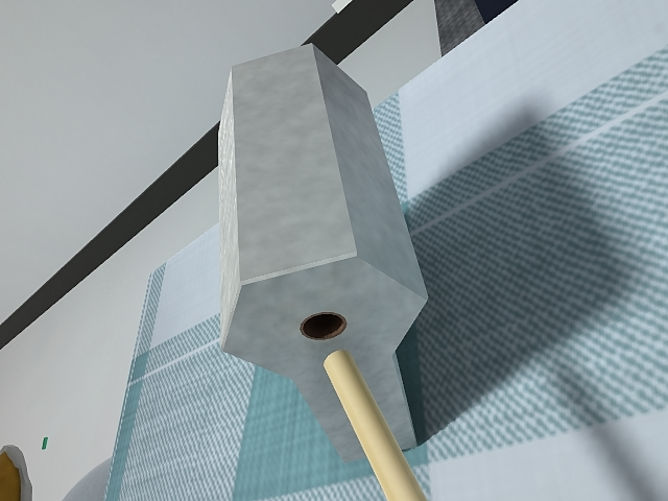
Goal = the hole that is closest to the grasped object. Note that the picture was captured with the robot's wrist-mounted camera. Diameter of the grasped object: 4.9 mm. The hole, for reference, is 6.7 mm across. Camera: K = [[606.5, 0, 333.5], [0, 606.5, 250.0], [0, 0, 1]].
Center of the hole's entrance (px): (323, 326)
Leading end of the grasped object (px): (336, 358)
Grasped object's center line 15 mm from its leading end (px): (374, 433)
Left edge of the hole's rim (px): (302, 329)
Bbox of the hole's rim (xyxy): [302, 314, 344, 338]
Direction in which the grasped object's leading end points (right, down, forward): [-0.38, -0.64, 0.67]
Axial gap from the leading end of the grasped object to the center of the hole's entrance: 3.0 mm
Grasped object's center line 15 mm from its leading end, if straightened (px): (349, 442)
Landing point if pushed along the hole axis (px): (333, 343)
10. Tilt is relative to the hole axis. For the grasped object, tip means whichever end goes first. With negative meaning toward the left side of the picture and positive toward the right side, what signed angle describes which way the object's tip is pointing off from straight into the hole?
-14.8°
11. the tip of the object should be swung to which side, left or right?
right
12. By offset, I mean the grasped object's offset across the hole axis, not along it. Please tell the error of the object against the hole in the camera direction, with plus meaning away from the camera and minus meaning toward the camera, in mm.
+5.4 mm
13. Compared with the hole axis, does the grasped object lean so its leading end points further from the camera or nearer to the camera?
Further
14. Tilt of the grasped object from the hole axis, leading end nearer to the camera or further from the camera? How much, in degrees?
Further, 2.5°
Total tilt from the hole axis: 15.0°
